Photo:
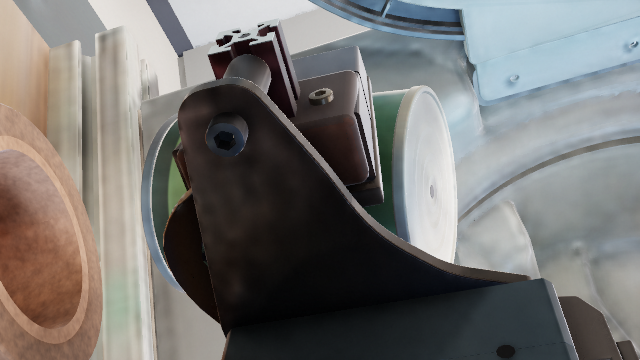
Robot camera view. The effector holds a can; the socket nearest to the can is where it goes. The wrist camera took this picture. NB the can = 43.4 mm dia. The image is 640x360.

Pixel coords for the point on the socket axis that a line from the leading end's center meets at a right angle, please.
(192, 190)
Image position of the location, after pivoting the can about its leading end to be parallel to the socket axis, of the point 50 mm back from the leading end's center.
(399, 141)
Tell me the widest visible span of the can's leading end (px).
185 px
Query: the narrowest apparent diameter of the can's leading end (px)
101 px
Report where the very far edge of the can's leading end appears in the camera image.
(240, 194)
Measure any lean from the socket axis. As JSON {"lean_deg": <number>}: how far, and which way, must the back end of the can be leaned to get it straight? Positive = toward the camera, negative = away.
{"lean_deg": -19.2}
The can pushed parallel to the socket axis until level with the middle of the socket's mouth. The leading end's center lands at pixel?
(39, 249)
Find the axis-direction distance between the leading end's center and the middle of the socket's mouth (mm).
40 mm
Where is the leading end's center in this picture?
(195, 202)
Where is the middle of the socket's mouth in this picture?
(36, 238)
